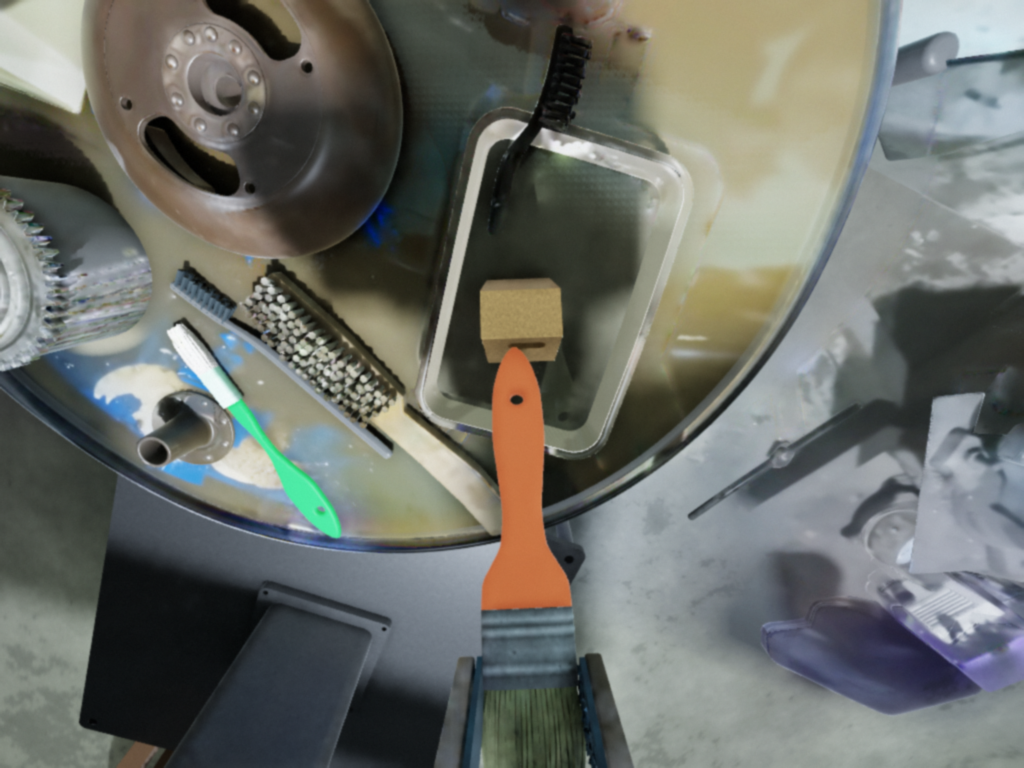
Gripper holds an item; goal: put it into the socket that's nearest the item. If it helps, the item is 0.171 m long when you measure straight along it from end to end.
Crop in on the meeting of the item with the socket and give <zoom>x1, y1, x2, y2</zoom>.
<zoom>430, 330, 560, 460</zoom>
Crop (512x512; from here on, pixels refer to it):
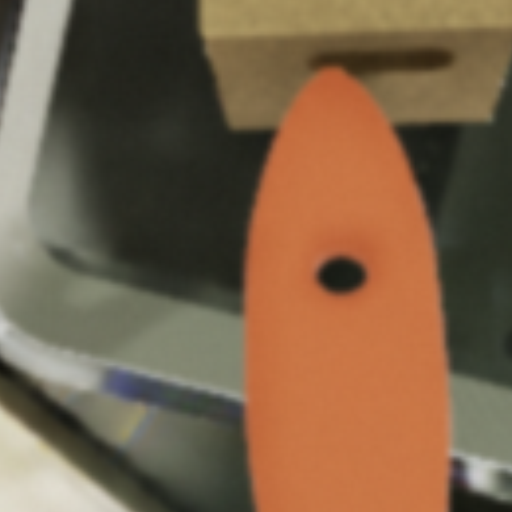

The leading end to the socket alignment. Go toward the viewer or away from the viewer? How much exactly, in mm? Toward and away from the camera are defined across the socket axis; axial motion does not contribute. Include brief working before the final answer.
Leading end at (331, 75), socket at (381, 61)
Gap along the axis ≈ 1.4 mm
Pushed straight in, it lands at (331, 64)
Its miss has a component of 0.6 px away from the viewer
Scale that way ≈ 2.22 px/mm
Offset = 0.6 / 2.22 = 0.3 mm
Answer: Toward, 0.3 mm

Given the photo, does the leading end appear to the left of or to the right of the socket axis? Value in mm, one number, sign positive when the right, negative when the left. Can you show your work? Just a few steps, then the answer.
Leading end at (331, 75), socket at (381, 61)
Gap along the axis ≈ 1.4 mm
Pushed straight in, it lands at (331, 64)
Its miss has a component of 50.1 px to the left
Scale that way ≈ 8.17 px/mm
Offset = 50.1 / 8.17 = 6.1 mm
Answer: -6.1

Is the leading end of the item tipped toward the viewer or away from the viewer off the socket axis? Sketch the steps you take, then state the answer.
If it were straight, the item would be seen about 75° from end-on
It's seen about 63° from end-on
Its rear end leans 75 - 63 = 12° toward the viewer, so its leading end points away from the viewer
Answer: Away

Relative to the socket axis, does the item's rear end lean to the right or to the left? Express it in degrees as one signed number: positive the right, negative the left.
+1

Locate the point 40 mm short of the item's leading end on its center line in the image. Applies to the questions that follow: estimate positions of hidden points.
(346, 390)

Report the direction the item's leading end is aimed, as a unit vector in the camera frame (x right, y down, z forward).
[-0.04, -0.93, 0.37]

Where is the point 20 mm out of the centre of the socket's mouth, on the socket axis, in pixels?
(388, 222)

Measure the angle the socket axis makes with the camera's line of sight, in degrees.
74°
